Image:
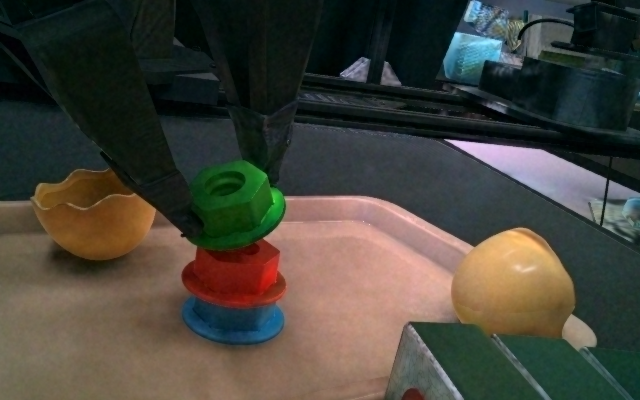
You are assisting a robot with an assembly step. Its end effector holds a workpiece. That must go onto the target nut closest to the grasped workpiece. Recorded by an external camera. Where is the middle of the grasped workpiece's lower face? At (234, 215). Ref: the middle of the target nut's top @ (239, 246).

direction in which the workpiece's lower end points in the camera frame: [0.14, 0.79, 0.60]
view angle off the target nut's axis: 66 degrees
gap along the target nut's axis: 8.4 mm
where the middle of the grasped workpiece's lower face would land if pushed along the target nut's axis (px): (230, 239)

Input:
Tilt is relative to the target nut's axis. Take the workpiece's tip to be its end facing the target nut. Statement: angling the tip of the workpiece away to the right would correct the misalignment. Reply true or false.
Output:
false

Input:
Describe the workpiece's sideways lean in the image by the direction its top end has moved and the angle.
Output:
Left, 19°

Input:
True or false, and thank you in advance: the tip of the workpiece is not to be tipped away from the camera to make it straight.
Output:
True

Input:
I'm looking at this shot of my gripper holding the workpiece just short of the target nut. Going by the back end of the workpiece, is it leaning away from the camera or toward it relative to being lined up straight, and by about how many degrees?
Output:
Toward the camera, 18°

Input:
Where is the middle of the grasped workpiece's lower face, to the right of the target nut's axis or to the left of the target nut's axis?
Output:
left

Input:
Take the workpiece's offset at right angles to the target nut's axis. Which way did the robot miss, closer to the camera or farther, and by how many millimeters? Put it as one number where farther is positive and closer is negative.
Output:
+4.4 mm
